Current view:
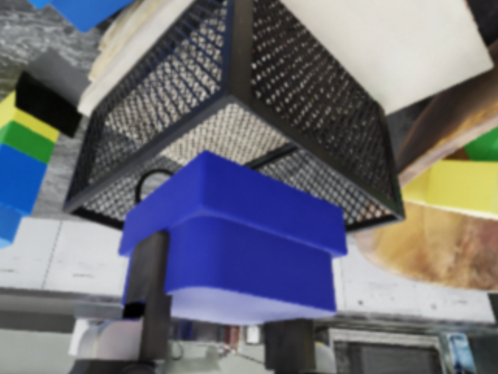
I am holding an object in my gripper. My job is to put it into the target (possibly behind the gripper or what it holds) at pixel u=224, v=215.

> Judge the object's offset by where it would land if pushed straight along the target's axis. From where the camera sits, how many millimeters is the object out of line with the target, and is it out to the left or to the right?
1.4 mm, to the right
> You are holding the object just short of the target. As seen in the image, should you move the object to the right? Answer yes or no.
No
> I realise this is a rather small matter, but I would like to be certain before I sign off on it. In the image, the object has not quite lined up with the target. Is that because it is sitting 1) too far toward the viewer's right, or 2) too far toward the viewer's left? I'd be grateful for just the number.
1
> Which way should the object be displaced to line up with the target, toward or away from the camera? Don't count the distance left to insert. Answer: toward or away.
away
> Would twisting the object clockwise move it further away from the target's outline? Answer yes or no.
No
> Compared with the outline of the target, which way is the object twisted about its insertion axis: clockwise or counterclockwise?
It's twisted counterclockwise.
